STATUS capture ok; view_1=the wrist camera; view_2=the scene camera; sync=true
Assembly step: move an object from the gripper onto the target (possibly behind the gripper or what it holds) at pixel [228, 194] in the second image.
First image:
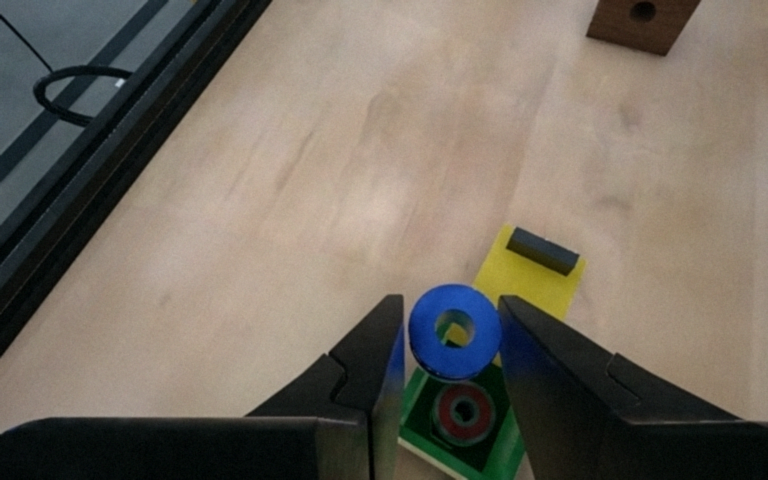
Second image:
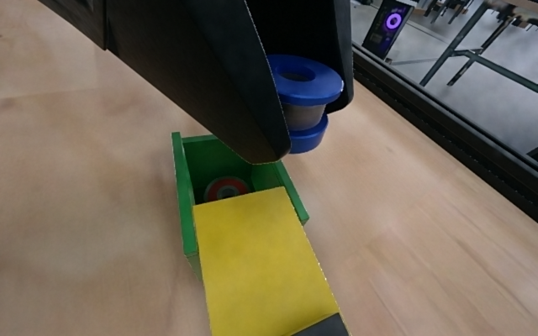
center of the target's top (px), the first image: [464, 411]
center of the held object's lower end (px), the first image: [450, 340]
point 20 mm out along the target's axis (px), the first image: [474, 402]
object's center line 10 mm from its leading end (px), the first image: [453, 331]
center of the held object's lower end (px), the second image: [283, 127]
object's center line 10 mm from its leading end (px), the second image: [291, 90]
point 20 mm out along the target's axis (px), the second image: [229, 163]
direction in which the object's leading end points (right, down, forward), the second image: [-0.12, 0.68, 0.73]
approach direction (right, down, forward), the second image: [-0.16, 0.61, 0.77]
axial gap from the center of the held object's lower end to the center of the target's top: 39 mm
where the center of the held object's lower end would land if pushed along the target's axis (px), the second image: [262, 202]
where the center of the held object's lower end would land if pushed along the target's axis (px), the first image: [438, 371]

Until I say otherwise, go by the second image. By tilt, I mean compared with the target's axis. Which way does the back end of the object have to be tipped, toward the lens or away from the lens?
Toward the lens

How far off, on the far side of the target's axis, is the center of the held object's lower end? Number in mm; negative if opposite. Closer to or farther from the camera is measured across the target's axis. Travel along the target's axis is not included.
-1

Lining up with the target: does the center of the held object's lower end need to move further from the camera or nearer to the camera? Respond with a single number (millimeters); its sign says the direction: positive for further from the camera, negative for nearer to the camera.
1

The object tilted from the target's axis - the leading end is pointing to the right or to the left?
right

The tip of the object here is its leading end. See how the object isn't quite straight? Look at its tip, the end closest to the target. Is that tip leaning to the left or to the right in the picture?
Right

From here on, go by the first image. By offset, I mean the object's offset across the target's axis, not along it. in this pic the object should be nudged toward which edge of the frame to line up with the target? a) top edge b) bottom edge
b

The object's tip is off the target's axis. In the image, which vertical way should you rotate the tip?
Down

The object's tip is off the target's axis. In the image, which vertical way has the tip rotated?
Up
